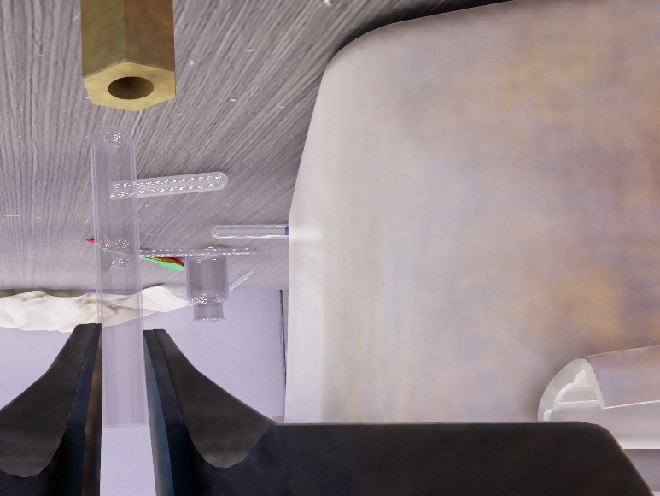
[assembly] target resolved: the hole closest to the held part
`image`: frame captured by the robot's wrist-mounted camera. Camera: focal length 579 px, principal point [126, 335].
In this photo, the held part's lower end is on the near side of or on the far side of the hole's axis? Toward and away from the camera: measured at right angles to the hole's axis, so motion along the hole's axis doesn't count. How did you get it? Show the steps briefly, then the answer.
Leading end at [111, 126], hole at [130, 88]
Gap along the axis ≈ 12.3 mm
Pushed straight in, it lands at [110, 81]
Its miss has a component of 7.3 px to the near side
Scale that way ≈ 1.88 px/mm
Offset = 7.3 / 1.88 = 3.9 mm
Final answer: Near side

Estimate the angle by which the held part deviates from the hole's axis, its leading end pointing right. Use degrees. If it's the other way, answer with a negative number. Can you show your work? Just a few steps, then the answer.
Leading end at [111, 126]
50 mm back along its center line: [120, 315]
If it were straight, that would be at [116, 315]
The difference has a component of 3.4 px right
At about 3.88 px/mm, that's 3.4 / 3.88 = 0.9 mm
Its back end leans asin(0.9 / 50) = 1° that way, so its leading end points left
Final answer: -1
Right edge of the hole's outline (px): [154, 87]
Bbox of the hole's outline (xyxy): [107, 76, 154, 99]
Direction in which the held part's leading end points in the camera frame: [-0.05, -1.00, 0.07]
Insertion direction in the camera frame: [-0.03, -1.00, 0.08]
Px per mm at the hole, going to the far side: 1.8
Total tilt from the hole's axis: 1 deg
